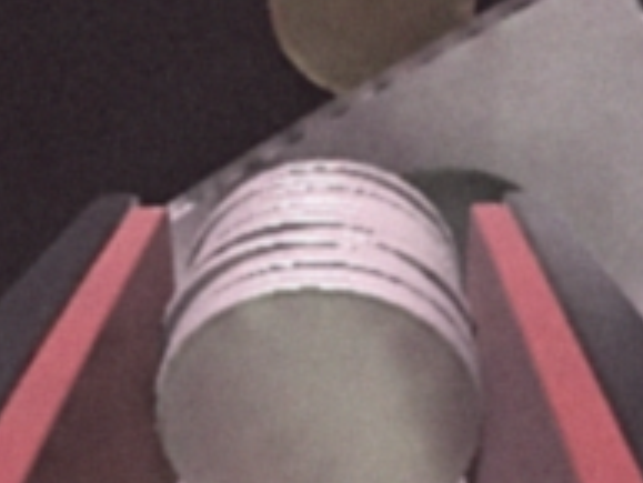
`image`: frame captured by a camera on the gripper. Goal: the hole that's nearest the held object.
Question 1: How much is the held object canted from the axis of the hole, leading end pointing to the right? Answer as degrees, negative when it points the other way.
3
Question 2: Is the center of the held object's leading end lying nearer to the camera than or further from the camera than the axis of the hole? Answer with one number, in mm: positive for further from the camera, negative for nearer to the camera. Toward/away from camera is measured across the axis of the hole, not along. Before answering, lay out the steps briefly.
Leading end at (323, 282), hole at (448, 297)
Gap along the axis ≈ 7.2 mm
Pushed straight in, it lands at (325, 261)
Its miss has a component of 54.4 px nearer to the camera
Scale that way ≈ 9.29 px/mm
Offset = 54.4 / 9.29 = 5.9 mm
Final answer: -5.9
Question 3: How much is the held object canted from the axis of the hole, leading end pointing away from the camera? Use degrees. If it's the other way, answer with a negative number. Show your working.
Leading end at (323, 282)
20 mm back along its center line: (315, 416)
If it were straight, that would be at (317, 364)
The difference has a component of 53.2 px further from the camera
At about 12.34 px/mm, that's 53.2 / 12.34 = 4.3 mm
Its tail end leans asin(4.3 / 20) = 12° that way, so its leading end points nearer to the camera
Final answer: -12
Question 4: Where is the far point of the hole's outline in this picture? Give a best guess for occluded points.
(463, 417)
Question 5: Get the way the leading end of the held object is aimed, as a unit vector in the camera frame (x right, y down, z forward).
[-0.01, -0.58, 0.82]
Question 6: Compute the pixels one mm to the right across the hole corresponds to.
9.6
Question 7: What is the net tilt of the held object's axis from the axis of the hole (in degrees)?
13
